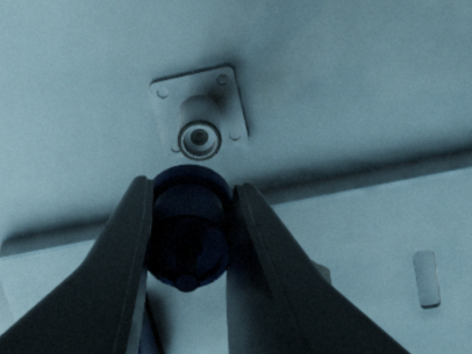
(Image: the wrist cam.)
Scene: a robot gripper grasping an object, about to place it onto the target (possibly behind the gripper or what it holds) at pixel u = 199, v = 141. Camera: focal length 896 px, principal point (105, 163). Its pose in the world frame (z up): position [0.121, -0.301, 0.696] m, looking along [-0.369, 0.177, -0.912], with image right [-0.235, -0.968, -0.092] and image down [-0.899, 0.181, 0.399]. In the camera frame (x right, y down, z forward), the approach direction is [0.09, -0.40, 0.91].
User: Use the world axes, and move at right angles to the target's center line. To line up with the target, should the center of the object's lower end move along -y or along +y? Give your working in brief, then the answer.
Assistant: Move right ≈ 1.8 mm, along [-0.20, -0.98, 0.00]
Move farther from the camera ≈ 0.1 mm, along [-0.98, 0.20, 0.00]
y: 1.8 × -0.98 + 0.1 × 0.2 = -1.7 mm
Final answer: -y
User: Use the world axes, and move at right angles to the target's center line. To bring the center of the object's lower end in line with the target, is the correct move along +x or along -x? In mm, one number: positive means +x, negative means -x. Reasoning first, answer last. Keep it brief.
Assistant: Move right ≈ 1.8 mm, along [-0.20, -0.98, 0.00]
Move farther from the camera ≈ 0.1 mm, along [-0.98, 0.20, 0.00]
x: 1.8 × -0.2 + 0.1 × -0.98 = -0.5 mm
Final answer: -0.5
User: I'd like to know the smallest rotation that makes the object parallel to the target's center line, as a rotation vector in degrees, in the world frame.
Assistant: [1, 6, 0]
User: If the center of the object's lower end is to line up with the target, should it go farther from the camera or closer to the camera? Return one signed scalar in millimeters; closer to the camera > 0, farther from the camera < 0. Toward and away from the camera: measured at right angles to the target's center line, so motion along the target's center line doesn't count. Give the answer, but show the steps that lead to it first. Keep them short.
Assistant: Leading end at (188, 201), target at (199, 141)
Gap along the axis ≈ 26.1 mm
Pushed straight on, it lands at (189, 141)
Its miss has a component of 0.5 px closer to the camera
Scale that way ≈ 4.86 px/mm
Offset = 0.5 / 4.86 = 0.1 mm
Final answer: -0.1
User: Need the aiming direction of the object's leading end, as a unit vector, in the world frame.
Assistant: [0.10, -0.02, -1.00]
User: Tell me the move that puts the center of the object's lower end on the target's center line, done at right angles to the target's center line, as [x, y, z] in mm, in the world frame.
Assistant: [-0.5, -1.8, 0.0]
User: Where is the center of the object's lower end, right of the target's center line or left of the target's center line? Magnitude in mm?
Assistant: left, 1.8 mm
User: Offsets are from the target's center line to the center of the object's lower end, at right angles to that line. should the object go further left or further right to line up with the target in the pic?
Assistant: further right
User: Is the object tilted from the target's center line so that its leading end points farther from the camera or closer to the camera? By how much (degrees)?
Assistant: closer, 6 degrees
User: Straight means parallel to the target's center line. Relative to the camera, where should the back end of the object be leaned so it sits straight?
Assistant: Toward the camera
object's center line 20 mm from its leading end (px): (187, 273)
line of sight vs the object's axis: 32 degrees
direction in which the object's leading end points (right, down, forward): [0.09, -0.49, 0.87]
